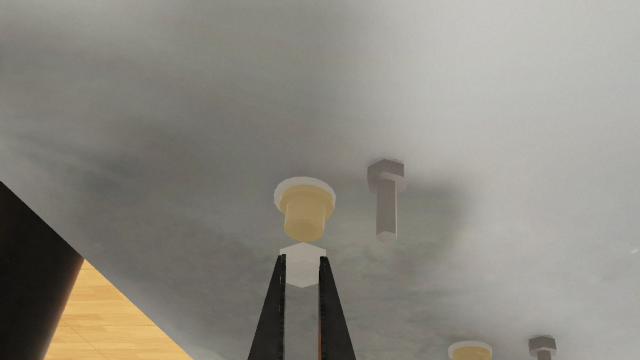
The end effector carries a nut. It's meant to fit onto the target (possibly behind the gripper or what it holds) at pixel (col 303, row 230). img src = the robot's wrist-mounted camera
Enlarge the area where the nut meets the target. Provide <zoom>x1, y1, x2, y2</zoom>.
<zoom>270, 200, 370, 300</zoom>
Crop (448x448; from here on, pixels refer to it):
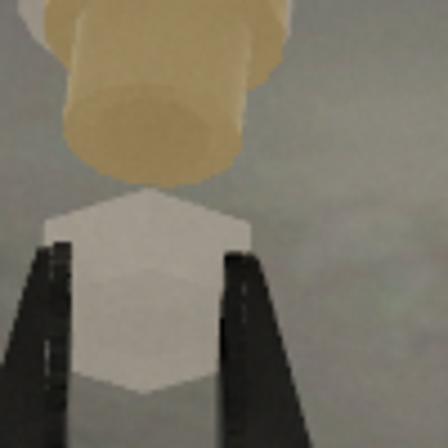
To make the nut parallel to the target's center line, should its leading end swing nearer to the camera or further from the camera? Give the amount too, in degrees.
Nearer, 2°
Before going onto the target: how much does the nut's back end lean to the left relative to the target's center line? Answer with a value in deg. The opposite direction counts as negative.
-5
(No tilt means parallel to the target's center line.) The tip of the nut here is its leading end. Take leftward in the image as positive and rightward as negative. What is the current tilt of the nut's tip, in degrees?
5°
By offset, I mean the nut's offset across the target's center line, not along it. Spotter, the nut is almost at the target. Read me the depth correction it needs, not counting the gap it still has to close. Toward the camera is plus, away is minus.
+5 mm
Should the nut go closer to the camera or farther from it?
Closer
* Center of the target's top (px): [151, 136]
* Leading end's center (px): [146, 254]
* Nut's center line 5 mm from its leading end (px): [145, 332]
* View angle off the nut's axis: 57°
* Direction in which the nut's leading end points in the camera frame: [-0.01, -0.76, 0.65]
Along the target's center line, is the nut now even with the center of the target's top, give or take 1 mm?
No
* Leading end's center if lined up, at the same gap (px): [143, 202]
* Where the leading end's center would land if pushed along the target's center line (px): [154, 189]
